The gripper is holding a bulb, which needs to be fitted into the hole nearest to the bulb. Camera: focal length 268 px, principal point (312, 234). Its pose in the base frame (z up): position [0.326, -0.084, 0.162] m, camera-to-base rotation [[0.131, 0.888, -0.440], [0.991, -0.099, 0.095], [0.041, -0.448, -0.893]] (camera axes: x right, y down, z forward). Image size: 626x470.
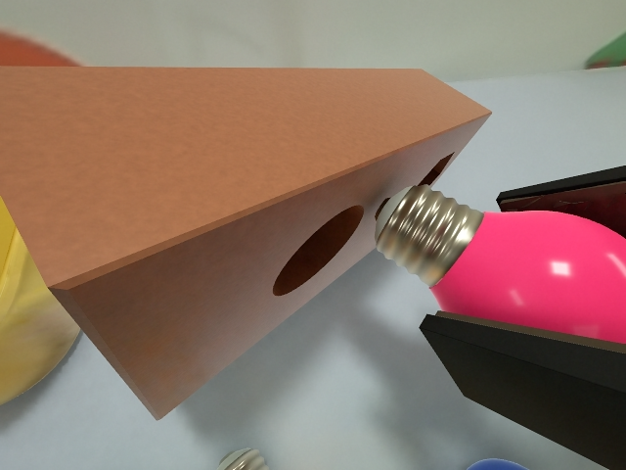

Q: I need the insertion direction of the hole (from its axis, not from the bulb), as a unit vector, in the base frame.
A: [-0.82, -0.57, 0.00]
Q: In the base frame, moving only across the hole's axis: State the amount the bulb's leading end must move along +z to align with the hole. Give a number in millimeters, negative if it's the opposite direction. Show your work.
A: Move toward the bottom of the picture ≈ 22.4 mm, along [0.51, -0.73, -0.45]
Move to the far side ≈ -6.6 mm, along [-0.26, 0.37, -0.89]
z: 22.4 × -0.45 + -6.6 × -0.89 = -4.2 mm
So: -4.2
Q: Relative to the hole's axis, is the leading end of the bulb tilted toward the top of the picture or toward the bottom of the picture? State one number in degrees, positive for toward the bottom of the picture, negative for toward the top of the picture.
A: 10
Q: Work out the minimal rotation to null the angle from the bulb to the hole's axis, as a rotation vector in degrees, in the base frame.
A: [-3, 4, -9]
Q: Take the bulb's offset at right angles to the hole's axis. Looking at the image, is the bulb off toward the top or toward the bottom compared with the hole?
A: It's off toward the top of the image.
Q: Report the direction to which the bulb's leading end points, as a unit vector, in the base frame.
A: [-0.72, -0.69, -0.08]
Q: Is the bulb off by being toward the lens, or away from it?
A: Away from the lens, 6.6 mm.
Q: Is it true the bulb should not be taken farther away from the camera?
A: Yes
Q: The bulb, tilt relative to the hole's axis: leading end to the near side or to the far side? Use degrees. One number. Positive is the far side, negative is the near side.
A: 0
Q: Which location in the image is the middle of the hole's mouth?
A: (320, 252)
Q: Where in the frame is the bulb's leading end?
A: (379, 206)
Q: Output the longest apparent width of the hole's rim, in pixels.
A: 125 px
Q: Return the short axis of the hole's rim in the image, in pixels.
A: 31 px
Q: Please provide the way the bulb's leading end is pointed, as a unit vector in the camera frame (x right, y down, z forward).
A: [-0.78, -0.53, 0.32]
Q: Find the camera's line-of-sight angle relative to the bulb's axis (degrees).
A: 80°
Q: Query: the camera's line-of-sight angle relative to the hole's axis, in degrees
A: 76°
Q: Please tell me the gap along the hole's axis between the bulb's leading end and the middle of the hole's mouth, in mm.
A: 2.0 mm
